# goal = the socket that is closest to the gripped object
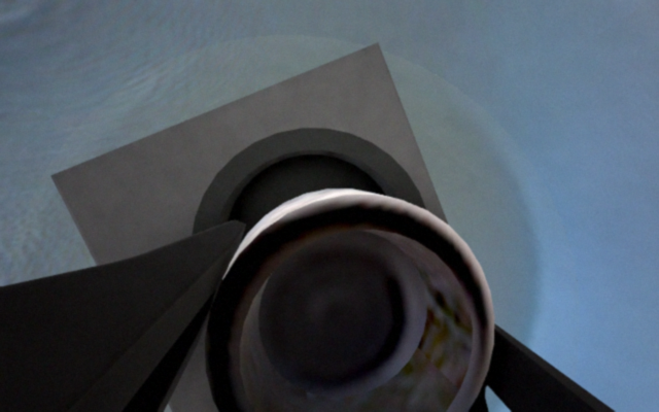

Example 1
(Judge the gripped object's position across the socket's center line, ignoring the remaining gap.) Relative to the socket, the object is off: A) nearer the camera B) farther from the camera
B
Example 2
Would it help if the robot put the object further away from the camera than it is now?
No
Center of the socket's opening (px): [315, 249]
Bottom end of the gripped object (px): [339, 302]
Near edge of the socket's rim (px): [290, 152]
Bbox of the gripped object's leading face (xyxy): [221, 188, 445, 410]
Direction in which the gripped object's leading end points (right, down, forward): [-0.15, -0.06, 0.99]
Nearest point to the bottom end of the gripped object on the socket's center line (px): [317, 262]
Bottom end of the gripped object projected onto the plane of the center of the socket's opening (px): [334, 283]
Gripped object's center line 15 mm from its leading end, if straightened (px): [348, 331]
